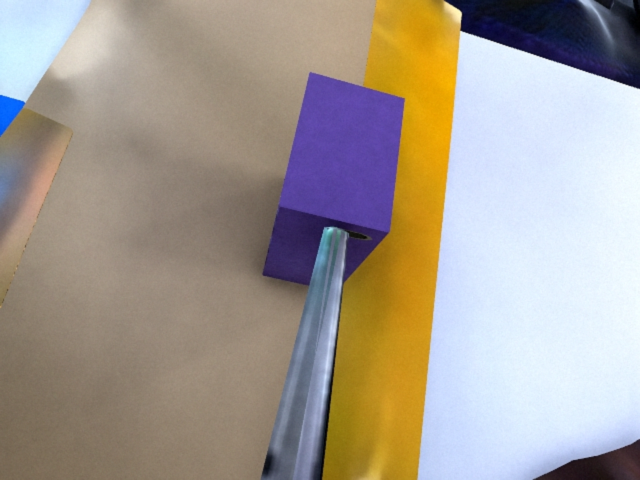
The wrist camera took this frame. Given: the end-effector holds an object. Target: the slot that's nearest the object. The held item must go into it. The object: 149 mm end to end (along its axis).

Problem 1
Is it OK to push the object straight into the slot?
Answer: Not yet. Shift the object 4.0 mm to the right and 6.4 mm further from the camera. Then guide it straight in.
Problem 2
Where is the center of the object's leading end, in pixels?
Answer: (337,228)
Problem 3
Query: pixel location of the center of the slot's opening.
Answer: (349,233)
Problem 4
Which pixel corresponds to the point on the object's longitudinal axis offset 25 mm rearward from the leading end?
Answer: (322,307)
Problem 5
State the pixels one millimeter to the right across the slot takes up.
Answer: 3.1
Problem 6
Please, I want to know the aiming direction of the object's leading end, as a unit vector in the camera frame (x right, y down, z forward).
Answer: [0.18, -0.90, 0.40]
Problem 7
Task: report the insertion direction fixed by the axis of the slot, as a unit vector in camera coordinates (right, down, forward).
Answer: [0.17, -0.90, 0.39]
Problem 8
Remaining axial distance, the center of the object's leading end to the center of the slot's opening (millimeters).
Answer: 1.8 mm
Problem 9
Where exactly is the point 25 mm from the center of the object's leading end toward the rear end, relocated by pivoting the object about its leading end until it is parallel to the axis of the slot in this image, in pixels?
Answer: (323,307)
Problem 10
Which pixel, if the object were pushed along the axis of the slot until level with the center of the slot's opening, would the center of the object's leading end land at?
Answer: (337,223)
